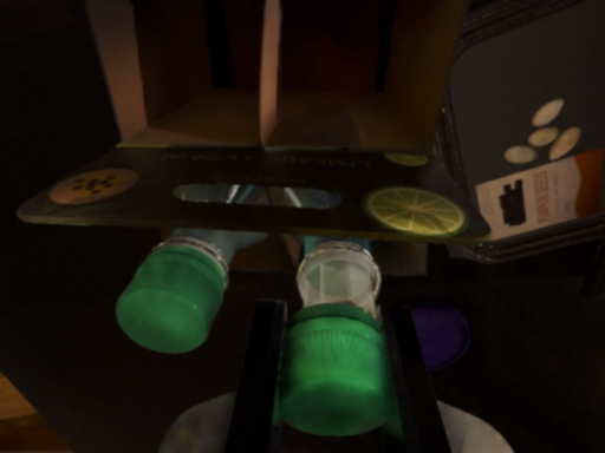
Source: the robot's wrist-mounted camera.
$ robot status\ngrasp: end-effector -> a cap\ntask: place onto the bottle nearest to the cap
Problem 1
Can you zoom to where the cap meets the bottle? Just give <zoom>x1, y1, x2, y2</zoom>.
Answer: <zoom>240, 270, 420, 450</zoom>
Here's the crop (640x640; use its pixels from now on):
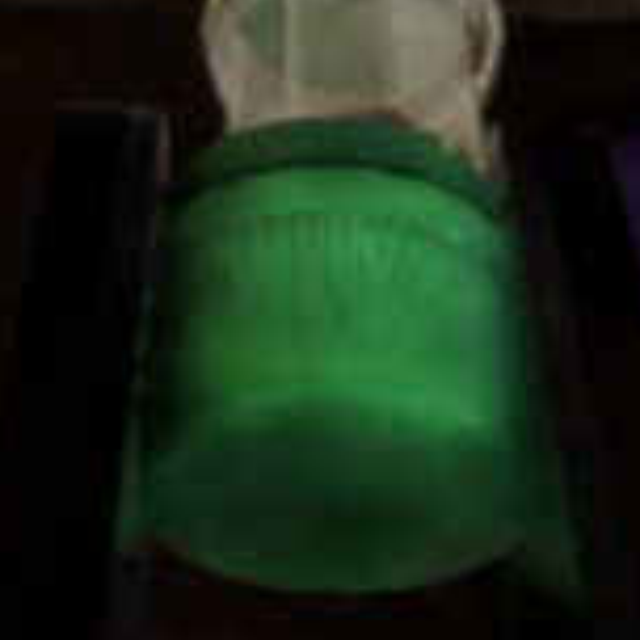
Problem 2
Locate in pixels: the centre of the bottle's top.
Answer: (359, 194)
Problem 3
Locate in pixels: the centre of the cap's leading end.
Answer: (326, 231)
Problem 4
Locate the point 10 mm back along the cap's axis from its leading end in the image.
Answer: (330, 364)
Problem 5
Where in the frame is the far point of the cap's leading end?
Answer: (331, 330)
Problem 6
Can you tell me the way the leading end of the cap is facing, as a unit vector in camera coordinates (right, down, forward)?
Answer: [0.04, -0.60, 0.80]
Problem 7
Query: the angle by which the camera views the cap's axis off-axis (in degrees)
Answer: 54°
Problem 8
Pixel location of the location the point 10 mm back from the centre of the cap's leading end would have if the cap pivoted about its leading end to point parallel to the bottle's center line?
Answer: (329, 355)
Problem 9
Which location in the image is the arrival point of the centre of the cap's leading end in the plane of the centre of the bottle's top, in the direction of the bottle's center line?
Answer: (325, 178)
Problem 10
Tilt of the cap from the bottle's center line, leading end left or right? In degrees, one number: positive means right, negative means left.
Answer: 0
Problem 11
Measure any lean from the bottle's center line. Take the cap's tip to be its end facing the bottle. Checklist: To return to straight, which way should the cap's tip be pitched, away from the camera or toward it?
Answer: The tip should be pitched 5° away from the camera.
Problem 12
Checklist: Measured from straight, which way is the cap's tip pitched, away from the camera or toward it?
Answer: The tip is pitched 5° toward the camera.
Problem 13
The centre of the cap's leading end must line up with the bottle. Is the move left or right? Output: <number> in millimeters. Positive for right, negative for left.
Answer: 2.5
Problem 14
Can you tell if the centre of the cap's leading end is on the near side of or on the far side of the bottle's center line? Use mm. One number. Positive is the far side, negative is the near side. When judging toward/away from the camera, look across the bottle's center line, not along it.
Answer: -1.8
